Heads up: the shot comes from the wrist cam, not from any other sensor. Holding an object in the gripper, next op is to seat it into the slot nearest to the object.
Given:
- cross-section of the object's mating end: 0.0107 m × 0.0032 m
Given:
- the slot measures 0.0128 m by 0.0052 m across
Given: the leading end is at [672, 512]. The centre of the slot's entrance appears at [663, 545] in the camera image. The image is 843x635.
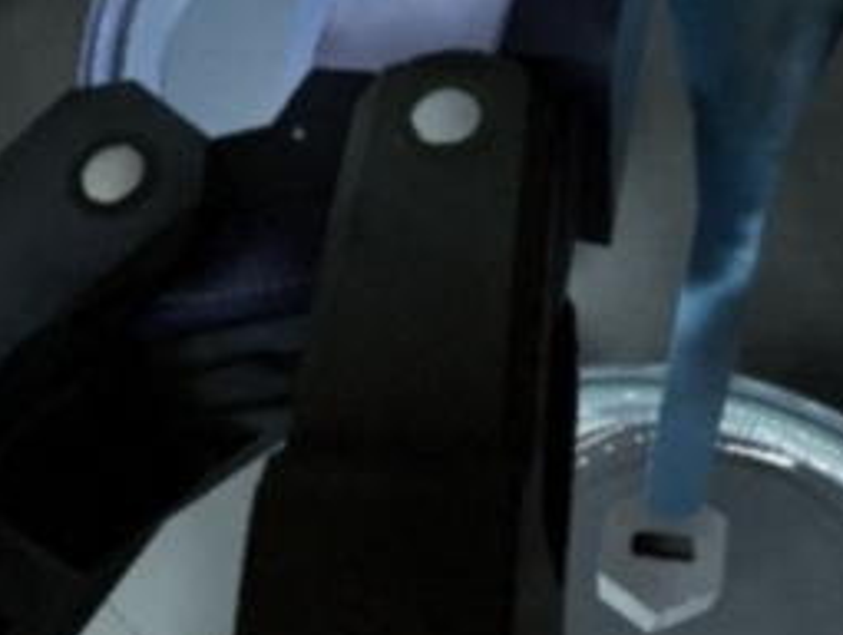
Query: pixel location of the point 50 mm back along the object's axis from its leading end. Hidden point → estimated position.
[691, 389]
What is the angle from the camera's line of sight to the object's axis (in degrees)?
22 degrees
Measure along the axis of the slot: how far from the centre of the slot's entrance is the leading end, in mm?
Can't tell exactly from nearly end-on: about 9 to 34 mm. A look from the side would help.
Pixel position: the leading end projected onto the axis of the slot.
[667, 531]
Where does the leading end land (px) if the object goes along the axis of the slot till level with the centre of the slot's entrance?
[668, 527]
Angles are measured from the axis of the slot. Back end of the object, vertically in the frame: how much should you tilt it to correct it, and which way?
10°, down
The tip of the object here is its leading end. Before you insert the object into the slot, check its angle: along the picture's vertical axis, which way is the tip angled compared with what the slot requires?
Down
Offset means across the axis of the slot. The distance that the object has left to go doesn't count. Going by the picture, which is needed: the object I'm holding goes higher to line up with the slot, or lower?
lower
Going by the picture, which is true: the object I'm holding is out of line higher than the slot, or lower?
higher
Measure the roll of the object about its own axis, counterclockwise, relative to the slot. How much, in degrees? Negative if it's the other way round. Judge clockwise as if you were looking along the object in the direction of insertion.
+3
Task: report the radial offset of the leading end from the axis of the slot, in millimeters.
4 mm
